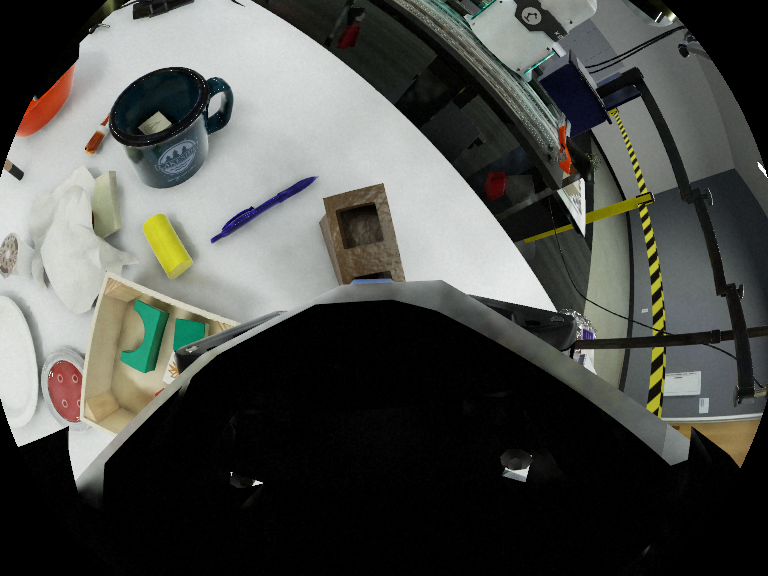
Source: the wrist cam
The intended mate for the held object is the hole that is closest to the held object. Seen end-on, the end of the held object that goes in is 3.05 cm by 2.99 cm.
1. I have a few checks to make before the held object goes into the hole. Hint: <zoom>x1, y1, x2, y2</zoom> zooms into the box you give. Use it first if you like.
<zoom>330, 220, 430, 320</zoom>
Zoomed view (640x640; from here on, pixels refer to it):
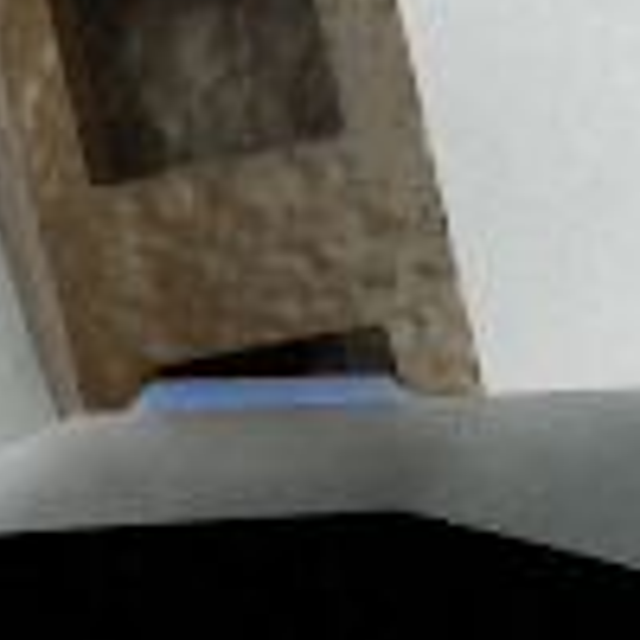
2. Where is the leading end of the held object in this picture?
(277, 504)
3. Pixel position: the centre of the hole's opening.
(289, 470)
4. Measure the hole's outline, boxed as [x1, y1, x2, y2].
[134, 315, 443, 617]
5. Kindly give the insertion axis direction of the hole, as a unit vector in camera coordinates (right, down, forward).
[0.05, -0.20, 0.98]
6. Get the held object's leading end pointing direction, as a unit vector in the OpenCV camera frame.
[-0.03, -0.10, 0.99]
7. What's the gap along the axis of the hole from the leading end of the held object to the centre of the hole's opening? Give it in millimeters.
Unclear when looking along the axis: probably 9 to 33 mm. A look from the side would settle it.
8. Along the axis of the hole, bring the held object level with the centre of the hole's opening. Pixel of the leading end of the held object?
(293, 458)
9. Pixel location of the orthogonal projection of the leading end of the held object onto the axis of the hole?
(273, 517)
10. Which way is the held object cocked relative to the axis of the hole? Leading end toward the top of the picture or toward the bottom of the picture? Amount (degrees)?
Hard to tell from this view: somewhere between 0° and 29° down. A closer look or another angle would help.
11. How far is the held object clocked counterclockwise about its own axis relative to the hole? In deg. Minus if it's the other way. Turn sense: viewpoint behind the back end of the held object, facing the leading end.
-10
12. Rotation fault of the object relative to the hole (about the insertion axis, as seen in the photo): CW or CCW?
CW
